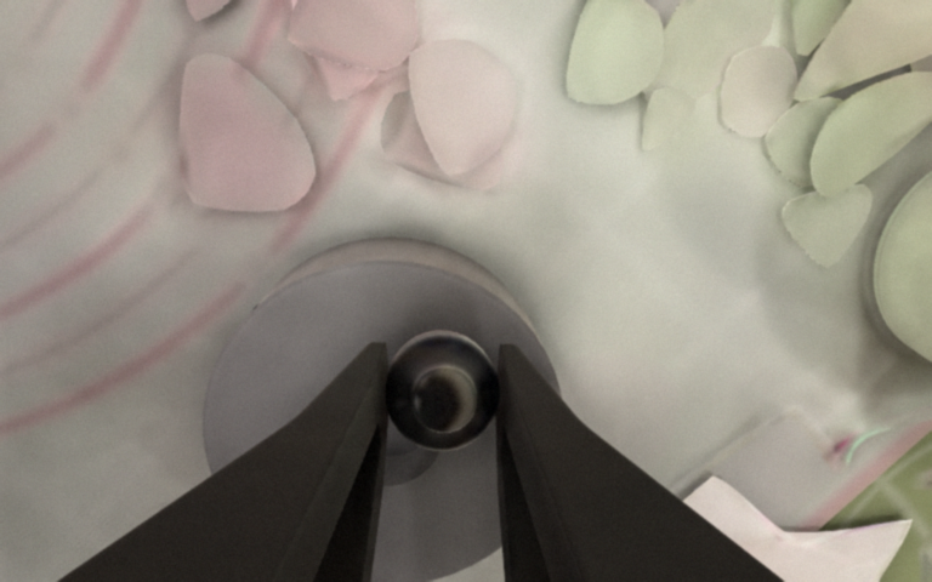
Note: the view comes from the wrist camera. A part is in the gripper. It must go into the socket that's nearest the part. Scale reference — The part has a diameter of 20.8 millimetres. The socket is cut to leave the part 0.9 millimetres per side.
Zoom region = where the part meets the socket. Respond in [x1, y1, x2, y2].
[170, 112, 640, 582]
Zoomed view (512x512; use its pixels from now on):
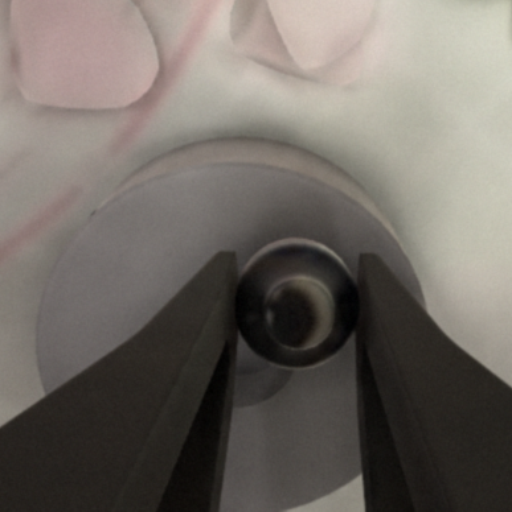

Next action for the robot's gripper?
Tilt the part's rear end 19° away from the camera, pivoting on its leading end. Shift the part 10.3 mm left and 13.6 mm away from the camera. Then guide it straight in.
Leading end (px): (295, 296)
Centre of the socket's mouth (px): (236, 353)
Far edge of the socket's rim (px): (234, 407)
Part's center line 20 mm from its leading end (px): (297, 306)
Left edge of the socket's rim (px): (174, 352)
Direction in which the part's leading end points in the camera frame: [-0.06, 0.07, 1.00]
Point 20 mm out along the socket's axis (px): (229, 414)
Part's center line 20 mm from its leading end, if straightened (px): (298, 350)
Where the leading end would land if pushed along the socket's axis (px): (294, 287)
